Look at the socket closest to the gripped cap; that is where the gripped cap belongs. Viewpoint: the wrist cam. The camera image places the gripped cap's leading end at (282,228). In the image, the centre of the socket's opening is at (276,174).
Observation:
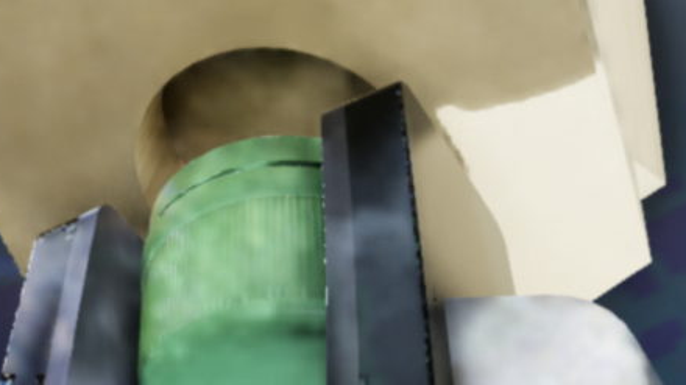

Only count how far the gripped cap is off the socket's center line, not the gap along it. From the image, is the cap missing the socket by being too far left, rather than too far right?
No
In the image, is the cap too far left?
No
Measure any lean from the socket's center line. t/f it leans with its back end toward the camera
false
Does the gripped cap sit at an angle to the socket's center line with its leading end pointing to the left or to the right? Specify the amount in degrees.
Left, 12°
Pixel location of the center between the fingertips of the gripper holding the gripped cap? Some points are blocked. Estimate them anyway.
(272,226)
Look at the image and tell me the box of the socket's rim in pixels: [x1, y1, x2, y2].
[135, 47, 422, 286]
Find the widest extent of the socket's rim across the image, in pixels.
290 px
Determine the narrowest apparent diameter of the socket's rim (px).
234 px
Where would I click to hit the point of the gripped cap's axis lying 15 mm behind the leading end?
(287,361)
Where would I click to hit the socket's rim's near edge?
(307,52)
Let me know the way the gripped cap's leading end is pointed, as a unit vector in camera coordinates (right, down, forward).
[-0.02, -0.68, 0.73]
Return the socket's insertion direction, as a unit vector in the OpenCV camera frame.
[0.16, -0.52, 0.84]
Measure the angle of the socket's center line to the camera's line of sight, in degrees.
36°
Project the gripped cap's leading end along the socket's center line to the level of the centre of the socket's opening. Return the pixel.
(295,179)
